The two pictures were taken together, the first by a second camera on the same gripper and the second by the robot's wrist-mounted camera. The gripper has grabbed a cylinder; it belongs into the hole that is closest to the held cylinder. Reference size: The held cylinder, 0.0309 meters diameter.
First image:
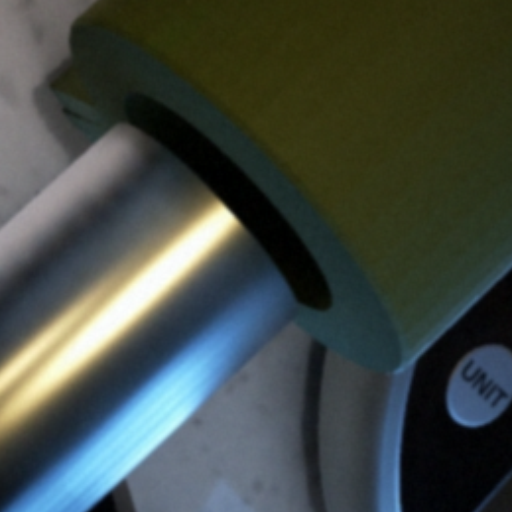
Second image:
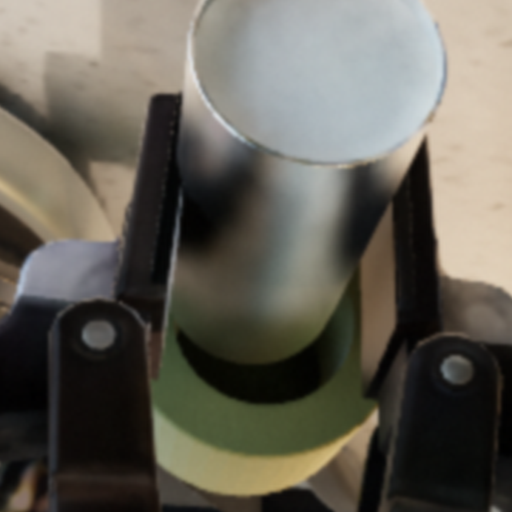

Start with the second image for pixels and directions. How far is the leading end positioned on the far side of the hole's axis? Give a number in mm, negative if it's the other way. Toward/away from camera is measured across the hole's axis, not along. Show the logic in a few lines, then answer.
The second image: leading end at [250, 283], hole at [264, 317]
The first image: leading end at [204, 220], hole at [223, 203]
Let g be the gap along the axis, d the offset away from the second image's camera, and s the offset to the right in the second image
s ≈ -4.4 mm
In the second image it looks 5.0 mm out along the axis: 0.33 g + 0.94 d + 0.03 s = 5.0
In the first image it looks 2.9 mm out along the axis: 0.98 g + 0.16 d - 0.14 s = 2.9
Solving: g = 1.5 mm, d = 4.9 mm
So: 4.9
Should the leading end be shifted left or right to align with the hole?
Right
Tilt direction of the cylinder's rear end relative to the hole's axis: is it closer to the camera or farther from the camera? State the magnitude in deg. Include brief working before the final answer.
If it were straight, the cylinder would be seen about 21° from end-on
It's seen about 21° from end-on
Its rear end leans 21 - 21 = 0°
So: 0 degrees
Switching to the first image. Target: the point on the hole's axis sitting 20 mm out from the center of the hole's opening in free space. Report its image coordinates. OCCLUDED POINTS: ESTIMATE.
[92, 324]
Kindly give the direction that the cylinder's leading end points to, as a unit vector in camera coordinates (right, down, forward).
[0.74, -0.67, 0.07]
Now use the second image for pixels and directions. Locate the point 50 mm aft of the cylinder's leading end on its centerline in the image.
[287, 160]
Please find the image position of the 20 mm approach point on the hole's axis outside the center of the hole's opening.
[278, 280]
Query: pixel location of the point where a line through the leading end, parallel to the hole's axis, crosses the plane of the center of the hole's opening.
[249, 286]
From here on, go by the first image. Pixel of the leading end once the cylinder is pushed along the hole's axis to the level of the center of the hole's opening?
[214, 211]
